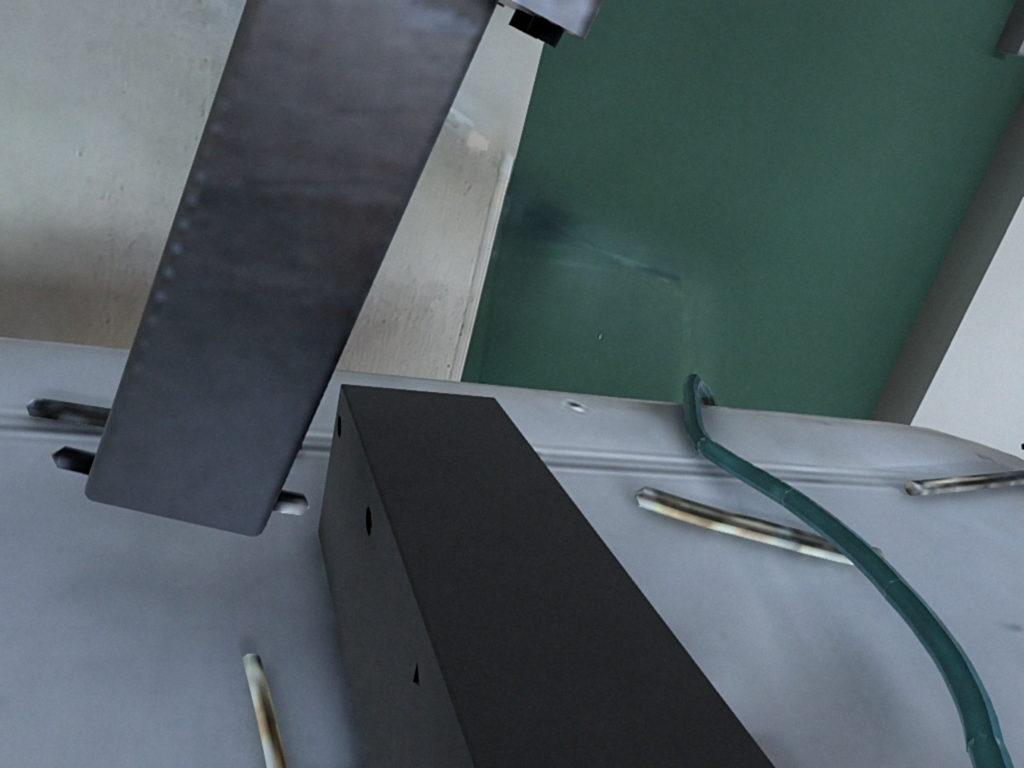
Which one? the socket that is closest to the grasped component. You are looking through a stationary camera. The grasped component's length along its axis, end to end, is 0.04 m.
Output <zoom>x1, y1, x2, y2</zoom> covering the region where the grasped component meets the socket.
<zoom>260, 430, 410, 580</zoom>
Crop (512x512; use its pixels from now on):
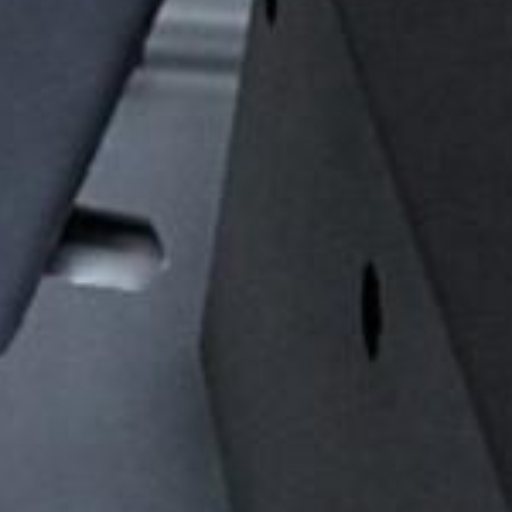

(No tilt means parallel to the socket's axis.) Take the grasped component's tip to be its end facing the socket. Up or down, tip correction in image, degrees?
Up 8°

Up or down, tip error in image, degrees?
Down 8°

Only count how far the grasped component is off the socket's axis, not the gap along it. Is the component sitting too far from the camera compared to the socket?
Yes

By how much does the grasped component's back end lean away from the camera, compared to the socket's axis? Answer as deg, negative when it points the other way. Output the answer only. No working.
-5

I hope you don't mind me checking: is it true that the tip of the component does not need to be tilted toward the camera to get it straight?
No

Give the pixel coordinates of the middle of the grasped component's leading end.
(173, 259)

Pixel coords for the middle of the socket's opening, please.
(370, 310)

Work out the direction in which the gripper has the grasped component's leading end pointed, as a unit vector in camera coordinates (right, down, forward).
[0.89, 0.24, 0.40]

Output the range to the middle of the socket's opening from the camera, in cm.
15.0 cm

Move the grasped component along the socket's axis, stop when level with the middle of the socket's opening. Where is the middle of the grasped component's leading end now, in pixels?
(358, 267)
